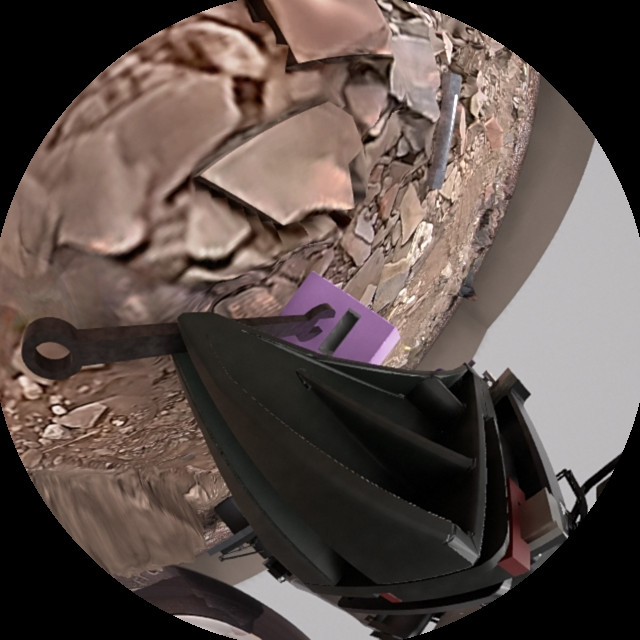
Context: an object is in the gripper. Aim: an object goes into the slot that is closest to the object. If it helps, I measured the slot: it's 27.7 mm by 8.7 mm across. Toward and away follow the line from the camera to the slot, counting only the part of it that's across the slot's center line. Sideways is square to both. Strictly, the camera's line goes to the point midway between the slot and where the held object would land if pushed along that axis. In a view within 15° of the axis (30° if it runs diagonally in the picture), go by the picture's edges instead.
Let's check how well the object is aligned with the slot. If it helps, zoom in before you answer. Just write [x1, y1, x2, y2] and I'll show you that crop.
[230, 230, 400, 400]
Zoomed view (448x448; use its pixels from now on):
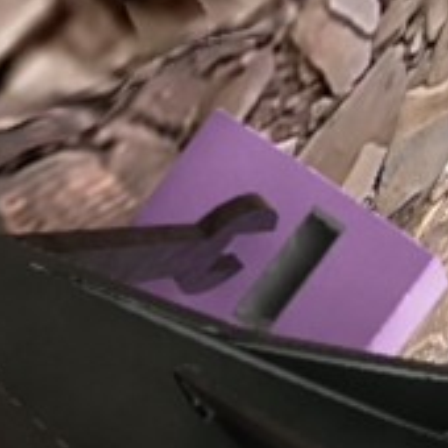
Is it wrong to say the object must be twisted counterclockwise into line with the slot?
No
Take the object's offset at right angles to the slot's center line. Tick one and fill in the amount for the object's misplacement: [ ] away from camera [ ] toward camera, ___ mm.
Away from camera, 3.6 mm
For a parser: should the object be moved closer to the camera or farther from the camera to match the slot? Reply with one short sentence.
It should be moved closer to the camera.
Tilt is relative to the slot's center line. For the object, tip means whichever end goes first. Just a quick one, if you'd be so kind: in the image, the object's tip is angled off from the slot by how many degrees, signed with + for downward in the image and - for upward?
-19°
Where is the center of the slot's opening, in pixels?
[288, 271]
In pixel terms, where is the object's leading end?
[253, 242]
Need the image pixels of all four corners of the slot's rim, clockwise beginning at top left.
[311, 211], [341, 232], [264, 333], [236, 309]
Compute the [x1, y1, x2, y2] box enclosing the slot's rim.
[236, 211, 341, 333]
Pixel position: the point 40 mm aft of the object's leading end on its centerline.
[106, 258]
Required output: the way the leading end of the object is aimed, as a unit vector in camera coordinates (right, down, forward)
[0.56, -0.05, 0.83]
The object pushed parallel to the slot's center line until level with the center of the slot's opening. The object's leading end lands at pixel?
[279, 257]
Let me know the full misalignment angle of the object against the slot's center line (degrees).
19°
